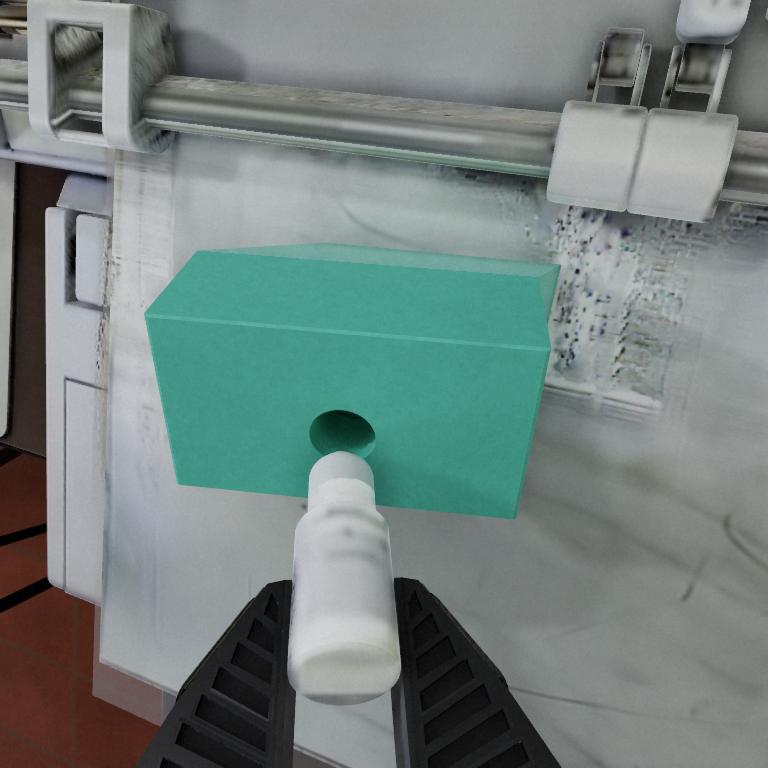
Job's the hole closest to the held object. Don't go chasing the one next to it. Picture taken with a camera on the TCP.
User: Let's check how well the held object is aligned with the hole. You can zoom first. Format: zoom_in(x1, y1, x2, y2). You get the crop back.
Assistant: zoom_in(130, 350, 450, 670)
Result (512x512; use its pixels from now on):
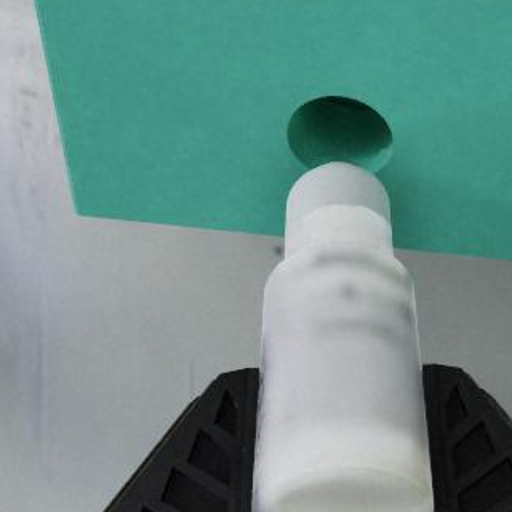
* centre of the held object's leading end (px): x=337, y=177
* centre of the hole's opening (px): x=339, y=139
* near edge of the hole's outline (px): x=350, y=98
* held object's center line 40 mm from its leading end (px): x=341, y=423
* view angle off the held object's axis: 42°
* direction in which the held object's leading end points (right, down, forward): [-0.06, -0.58, 0.81]
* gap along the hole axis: 3.0 mm
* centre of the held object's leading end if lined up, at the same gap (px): x=336, y=152
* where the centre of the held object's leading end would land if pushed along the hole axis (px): x=341, y=163
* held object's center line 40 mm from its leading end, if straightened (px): x=278, y=417
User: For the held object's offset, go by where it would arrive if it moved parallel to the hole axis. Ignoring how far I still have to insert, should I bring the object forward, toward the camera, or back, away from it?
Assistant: I should bring it forward.
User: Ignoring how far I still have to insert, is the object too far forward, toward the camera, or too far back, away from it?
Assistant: It's too far back.
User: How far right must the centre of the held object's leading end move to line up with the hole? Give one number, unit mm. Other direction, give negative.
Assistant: -1.0
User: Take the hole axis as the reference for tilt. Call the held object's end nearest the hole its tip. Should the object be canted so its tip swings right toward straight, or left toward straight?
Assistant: Right
